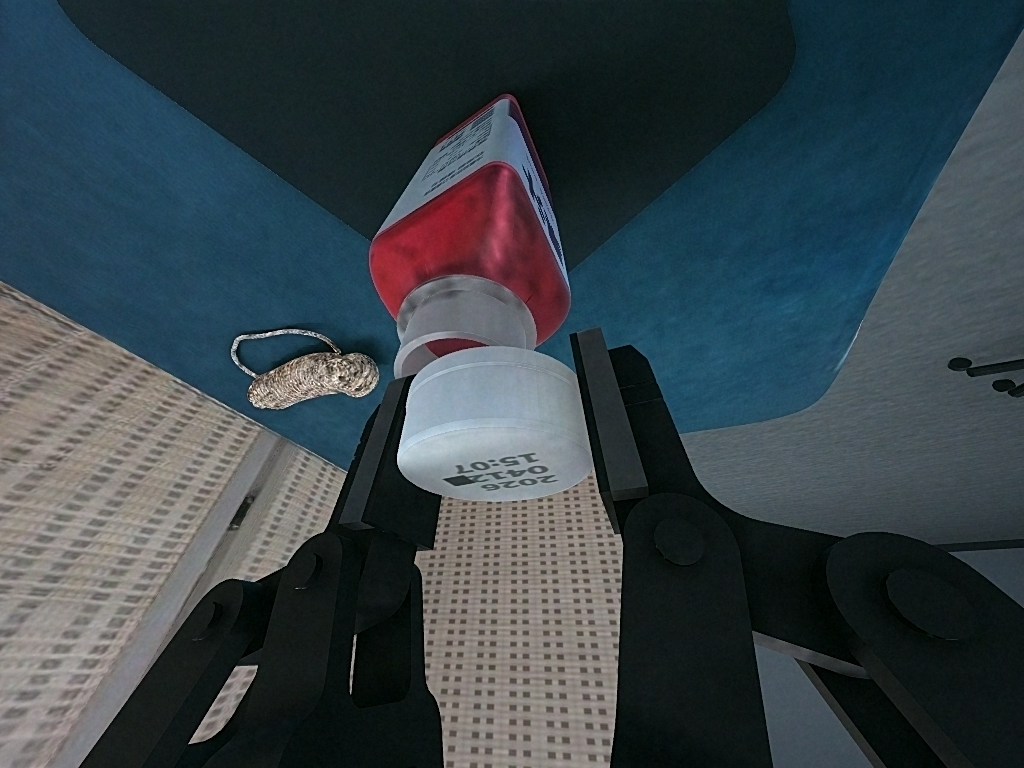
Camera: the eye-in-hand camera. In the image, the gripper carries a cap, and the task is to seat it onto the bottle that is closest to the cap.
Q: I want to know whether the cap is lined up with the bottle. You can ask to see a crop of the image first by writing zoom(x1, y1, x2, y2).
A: zoom(320, 260, 680, 620)
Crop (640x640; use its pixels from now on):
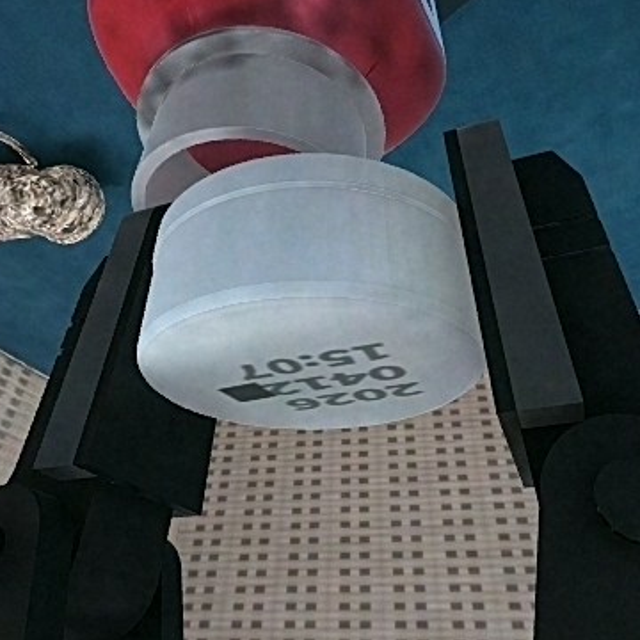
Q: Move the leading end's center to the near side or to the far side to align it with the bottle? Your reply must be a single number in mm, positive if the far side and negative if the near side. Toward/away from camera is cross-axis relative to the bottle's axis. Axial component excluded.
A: 3
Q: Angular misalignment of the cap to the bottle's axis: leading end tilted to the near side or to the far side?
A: Near side
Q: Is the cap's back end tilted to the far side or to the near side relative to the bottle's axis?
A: Far side
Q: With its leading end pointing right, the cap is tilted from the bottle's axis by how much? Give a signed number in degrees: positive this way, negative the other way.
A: -2.4
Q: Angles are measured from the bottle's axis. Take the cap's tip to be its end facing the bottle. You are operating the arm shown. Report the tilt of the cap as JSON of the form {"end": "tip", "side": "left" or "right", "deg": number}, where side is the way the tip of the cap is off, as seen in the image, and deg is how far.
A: {"end": "tip", "side": "left", "deg": 2.4}
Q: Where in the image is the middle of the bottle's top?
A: (251, 218)
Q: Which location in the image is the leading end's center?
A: (316, 257)
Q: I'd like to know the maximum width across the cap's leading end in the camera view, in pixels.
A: 311 px
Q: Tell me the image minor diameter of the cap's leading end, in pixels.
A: 173 px
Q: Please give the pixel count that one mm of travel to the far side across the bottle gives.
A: 4.4
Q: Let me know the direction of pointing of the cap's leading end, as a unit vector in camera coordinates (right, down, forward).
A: [-0.02, -0.80, 0.60]
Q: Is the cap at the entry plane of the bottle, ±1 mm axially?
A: No
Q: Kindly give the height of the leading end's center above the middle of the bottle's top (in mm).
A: 8 mm
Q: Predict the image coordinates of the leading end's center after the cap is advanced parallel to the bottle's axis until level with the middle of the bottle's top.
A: (318, 210)
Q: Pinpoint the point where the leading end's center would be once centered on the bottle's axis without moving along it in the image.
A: (244, 264)
